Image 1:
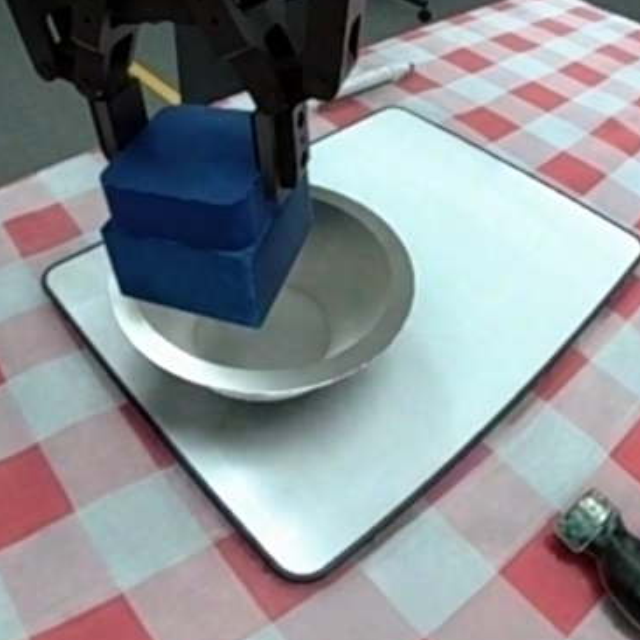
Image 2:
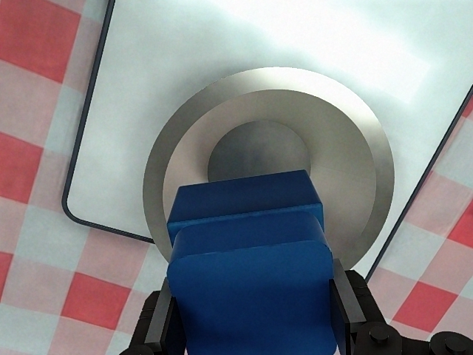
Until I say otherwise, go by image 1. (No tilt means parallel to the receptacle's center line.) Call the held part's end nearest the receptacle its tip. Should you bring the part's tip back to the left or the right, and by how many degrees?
The left, 5.7°
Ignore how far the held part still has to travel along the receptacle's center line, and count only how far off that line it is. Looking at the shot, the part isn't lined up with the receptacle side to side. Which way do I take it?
Right
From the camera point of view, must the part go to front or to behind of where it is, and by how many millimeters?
To behind, 5 mm
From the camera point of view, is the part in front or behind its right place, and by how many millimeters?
In front, 5 mm
